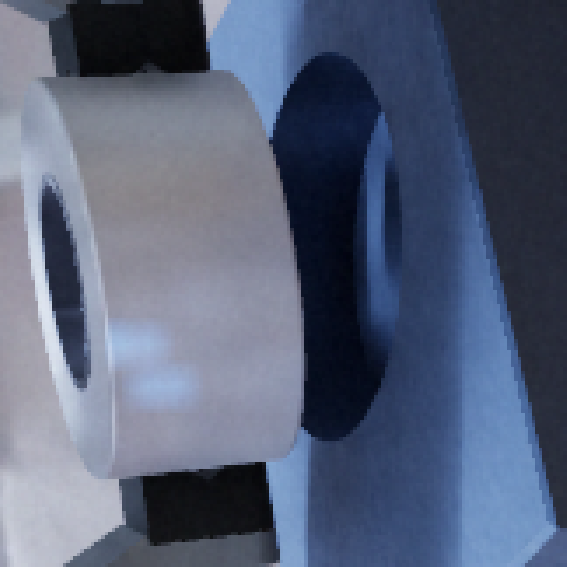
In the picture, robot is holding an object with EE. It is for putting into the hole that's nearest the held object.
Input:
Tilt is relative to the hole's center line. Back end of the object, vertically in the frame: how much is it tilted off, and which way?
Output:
8°, down

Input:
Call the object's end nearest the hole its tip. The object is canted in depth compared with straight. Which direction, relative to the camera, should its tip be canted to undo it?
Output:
Away from the camera

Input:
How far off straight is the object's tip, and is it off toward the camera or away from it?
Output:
7°, toward the camera

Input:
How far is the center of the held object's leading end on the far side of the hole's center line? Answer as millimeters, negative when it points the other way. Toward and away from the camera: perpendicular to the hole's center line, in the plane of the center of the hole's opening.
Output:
-1.1

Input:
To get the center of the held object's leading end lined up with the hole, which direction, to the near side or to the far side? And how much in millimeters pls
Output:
1.1 mm to the far side

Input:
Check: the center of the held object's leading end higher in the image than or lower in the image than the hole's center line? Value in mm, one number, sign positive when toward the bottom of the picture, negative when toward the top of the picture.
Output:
3.2
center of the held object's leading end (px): (252, 268)
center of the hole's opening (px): (325, 249)
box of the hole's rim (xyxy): [257, 53, 402, 442]
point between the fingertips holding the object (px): (240, 268)
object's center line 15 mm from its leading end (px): (140, 277)
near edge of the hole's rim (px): (402, 253)
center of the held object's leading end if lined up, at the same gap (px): (250, 244)
